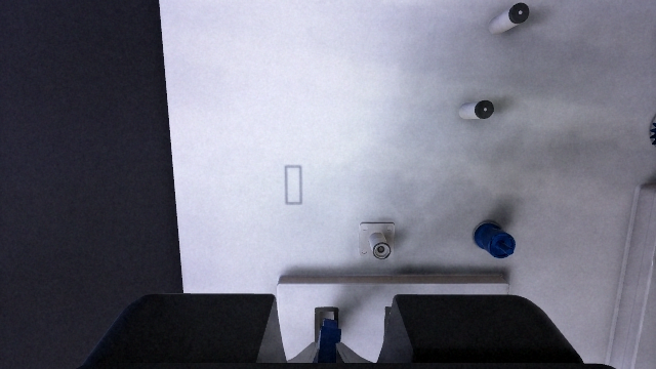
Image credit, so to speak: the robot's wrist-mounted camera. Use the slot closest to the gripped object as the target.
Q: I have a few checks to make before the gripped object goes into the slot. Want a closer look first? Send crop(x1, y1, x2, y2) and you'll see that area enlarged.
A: crop(270, 259, 380, 369)
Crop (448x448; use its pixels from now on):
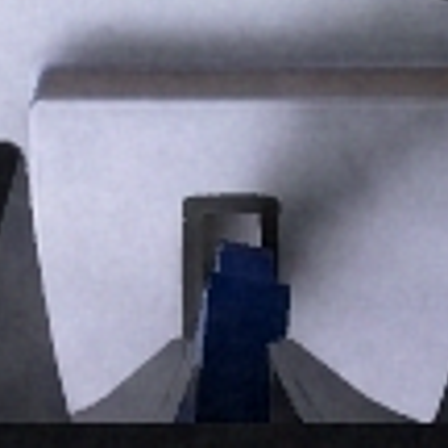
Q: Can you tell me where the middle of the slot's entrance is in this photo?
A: x=230, y=284
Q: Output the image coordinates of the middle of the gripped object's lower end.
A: x=233, y=315
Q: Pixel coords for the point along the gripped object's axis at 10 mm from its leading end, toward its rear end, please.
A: x=232, y=366
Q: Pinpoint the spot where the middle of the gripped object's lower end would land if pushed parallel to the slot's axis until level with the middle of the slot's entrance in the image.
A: x=232, y=279
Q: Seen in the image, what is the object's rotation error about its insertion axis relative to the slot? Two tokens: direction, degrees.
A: clockwise 10.1
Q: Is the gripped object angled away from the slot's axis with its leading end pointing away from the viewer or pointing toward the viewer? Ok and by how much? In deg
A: 3.7° away
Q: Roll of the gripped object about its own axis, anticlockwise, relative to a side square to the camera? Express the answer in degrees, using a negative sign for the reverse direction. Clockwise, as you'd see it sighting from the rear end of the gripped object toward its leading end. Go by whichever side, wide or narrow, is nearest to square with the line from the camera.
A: -9.8
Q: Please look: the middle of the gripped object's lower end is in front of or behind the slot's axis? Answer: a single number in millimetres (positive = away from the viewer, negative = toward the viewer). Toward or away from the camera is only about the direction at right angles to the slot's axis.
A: -1
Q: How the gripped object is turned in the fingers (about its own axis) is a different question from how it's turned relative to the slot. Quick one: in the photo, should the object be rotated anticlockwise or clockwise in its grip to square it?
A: It should be rotated anticlockwise in its grip.
